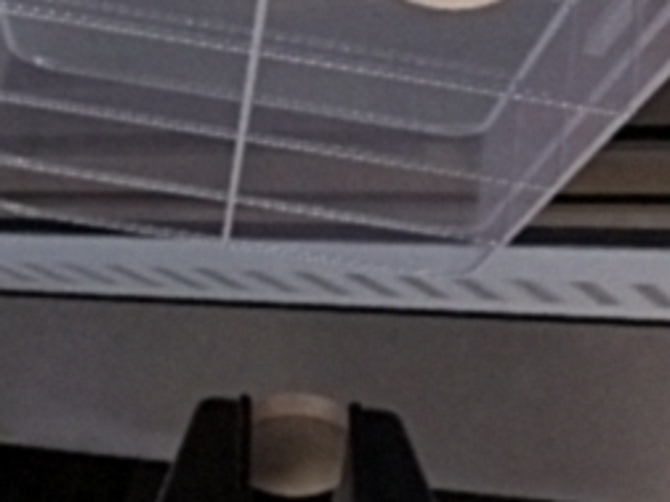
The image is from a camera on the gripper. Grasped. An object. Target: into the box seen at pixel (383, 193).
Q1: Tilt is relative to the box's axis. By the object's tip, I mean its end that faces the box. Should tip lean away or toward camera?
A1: toward
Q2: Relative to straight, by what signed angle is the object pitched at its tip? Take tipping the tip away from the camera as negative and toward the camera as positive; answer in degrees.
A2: -33°
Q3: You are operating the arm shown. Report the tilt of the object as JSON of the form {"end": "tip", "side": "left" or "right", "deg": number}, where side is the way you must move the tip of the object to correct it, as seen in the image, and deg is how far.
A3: {"end": "tip", "side": "right", "deg": 7}
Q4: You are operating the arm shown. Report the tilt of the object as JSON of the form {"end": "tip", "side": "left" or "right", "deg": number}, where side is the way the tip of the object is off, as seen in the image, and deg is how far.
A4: {"end": "tip", "side": "left", "deg": 7}
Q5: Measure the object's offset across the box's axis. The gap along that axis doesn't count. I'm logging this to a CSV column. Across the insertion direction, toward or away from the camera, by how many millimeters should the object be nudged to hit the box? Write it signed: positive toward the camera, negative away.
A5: -10.4
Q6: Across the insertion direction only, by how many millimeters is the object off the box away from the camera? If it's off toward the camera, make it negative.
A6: -10.4 mm
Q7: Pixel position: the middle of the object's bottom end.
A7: (294, 424)
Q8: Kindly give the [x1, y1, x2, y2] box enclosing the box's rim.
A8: [235, 138, 552, 240]
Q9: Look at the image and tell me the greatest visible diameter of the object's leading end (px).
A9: 128
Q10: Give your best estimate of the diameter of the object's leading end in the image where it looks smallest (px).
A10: 80
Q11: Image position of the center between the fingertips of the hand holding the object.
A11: (294, 435)
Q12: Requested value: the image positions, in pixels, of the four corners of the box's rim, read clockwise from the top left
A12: (245, 138), (552, 188), (502, 240), (235, 198)
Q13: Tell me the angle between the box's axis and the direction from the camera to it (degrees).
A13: 75
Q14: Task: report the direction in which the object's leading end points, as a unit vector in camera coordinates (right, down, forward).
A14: [0.00, -0.69, 0.72]
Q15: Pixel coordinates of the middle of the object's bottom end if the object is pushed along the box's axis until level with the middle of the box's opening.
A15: (333, 158)
